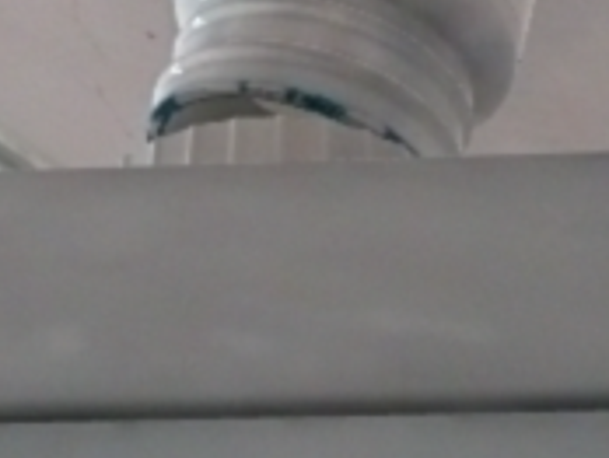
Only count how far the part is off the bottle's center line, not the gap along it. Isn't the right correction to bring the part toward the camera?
No

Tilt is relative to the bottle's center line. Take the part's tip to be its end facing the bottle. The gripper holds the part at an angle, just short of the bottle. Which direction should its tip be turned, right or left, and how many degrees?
Right, 15.0 degrees

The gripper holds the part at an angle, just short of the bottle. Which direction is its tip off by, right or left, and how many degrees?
Left, 15.0 degrees

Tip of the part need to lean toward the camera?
Yes
